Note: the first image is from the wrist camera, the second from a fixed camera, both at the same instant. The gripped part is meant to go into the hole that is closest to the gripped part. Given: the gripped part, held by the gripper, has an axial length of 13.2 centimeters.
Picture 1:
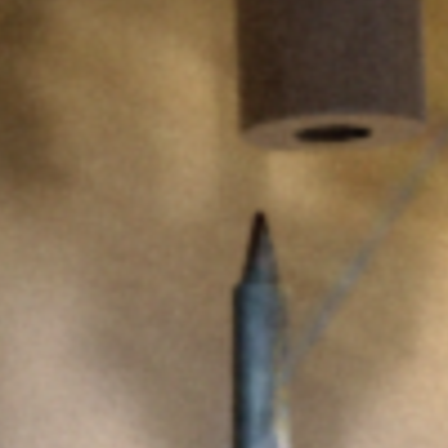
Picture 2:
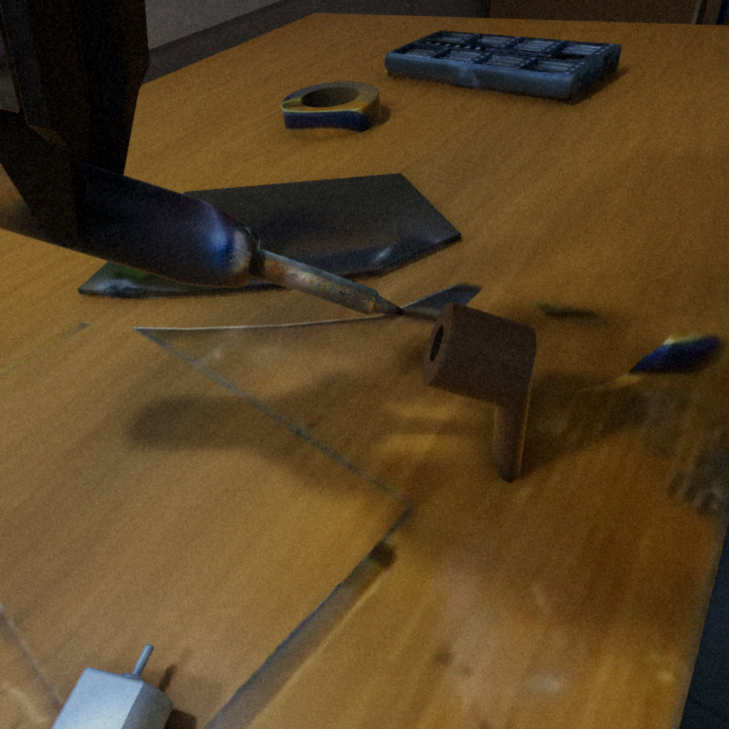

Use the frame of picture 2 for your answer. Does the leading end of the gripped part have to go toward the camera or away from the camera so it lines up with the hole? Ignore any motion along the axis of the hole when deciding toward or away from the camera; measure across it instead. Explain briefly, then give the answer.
Picture 2: leading end at (405, 313), hole at (436, 343)
Picture 1: leading end at (258, 211), hole at (333, 134)
Let g be the gap along the axis, d the offset away from picture 2's camera, and s the offset downward in picture 2
s ≈ -5.0 mm
In picture 2 it looks 9.9 mm out along the axis: 0.98 g + 0.21 d = 9.9
In picture 1 it looks -8.9 mm across the axis (right is positive): -0.84 d + 0.54 s = -8.9
Solving: g = 8.5 mm, d = 7.4 mm
So: toward
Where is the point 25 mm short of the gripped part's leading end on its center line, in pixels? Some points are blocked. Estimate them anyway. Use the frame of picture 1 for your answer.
(267, 425)
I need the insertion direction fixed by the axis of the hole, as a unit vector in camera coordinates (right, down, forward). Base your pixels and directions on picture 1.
[-0.04, -1.00, 0.02]
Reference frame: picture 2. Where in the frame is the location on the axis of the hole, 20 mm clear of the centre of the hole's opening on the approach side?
(359, 320)
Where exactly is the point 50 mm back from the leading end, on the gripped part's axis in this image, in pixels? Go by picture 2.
(214, 255)
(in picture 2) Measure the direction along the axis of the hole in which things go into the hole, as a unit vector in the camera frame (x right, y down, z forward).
[0.96, 0.28, 0.10]
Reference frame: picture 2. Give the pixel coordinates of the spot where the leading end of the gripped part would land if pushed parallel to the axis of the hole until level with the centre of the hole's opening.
(436, 322)
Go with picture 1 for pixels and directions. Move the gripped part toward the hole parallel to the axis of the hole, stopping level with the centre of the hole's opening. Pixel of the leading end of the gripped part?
(256, 137)
